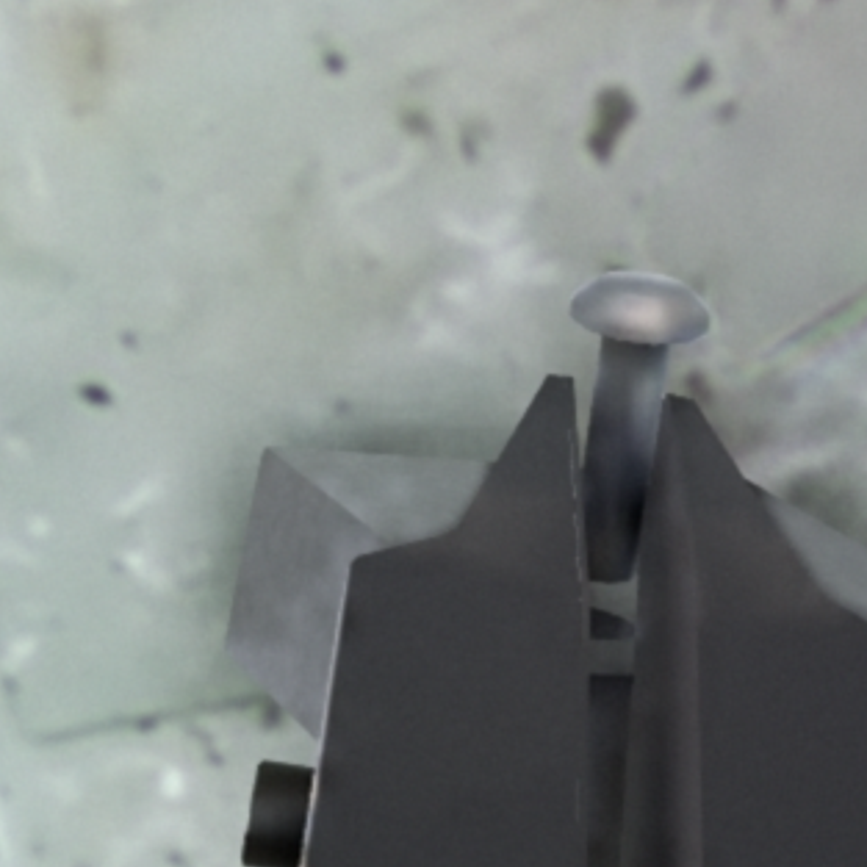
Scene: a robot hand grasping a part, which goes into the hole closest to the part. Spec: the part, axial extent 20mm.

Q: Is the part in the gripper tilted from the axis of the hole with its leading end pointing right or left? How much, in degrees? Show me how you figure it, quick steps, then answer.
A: Leading end at (602, 569)
20 mm back along its center line: (645, 286)
If it were straight, that would be at (668, 279)
The difference has a component of 20.7 px left
At about 15.59 px/mm, that's 20.7 / 15.59 = 1.3 mm
Its back end leans asin(1.3 / 20) = 4° that way, so its leading end points right
Answer: Right, 4°
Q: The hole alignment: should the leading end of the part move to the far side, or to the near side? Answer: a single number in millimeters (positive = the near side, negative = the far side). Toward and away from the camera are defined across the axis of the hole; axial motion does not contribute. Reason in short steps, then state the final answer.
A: Leading end at (602, 569), hole at (584, 620)
Gap along the axis ≈ 2.2 mm
Pushed straight in, it lands at (595, 600)
Its miss has a component of 22.6 px to the far side
Scale that way ≈ 4.38 px/mm
Offset = 22.6 / 4.38 = 5.2 mm
Answer: 5.2
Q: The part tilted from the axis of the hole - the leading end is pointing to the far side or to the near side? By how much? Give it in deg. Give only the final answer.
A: Far side, 9°
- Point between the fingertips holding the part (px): (609, 399)
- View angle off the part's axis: 65°
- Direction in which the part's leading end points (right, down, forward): [-0.13, 0.93, 0.35]
